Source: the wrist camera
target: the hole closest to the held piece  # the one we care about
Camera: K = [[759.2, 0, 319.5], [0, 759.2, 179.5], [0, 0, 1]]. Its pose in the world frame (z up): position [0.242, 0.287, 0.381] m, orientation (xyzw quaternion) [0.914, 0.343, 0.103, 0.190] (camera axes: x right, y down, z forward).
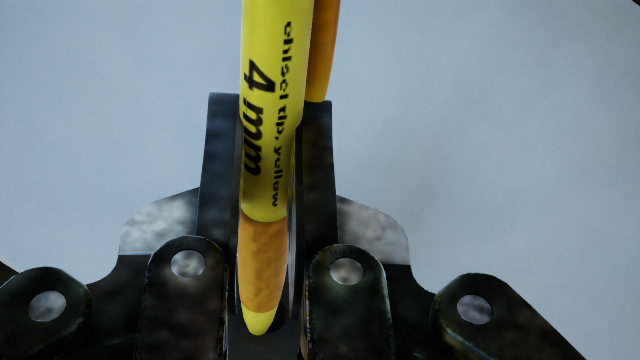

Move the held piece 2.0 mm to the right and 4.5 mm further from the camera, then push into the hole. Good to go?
Yes. It's already straight, so go ahead.

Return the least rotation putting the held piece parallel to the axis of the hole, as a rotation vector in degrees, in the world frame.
[0, 0, 0]

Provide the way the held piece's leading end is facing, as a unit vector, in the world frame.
[0.56, -0.73, -0.40]

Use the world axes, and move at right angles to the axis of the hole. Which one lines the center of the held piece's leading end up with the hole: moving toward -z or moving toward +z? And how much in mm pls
-z, 4.1 mm

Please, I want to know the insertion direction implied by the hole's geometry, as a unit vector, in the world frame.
[0.56, -0.72, -0.41]
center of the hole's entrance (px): (266, 314)
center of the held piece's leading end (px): (257, 327)
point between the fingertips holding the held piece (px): (270, 138)
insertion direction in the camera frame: [-0.09, 0.66, 0.75]
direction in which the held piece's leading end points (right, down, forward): [-0.09, 0.67, 0.74]

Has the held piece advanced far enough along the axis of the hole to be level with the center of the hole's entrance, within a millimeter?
yes
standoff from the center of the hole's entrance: 0.7 mm
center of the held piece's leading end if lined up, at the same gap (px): (266, 312)
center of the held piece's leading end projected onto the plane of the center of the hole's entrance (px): (257, 328)
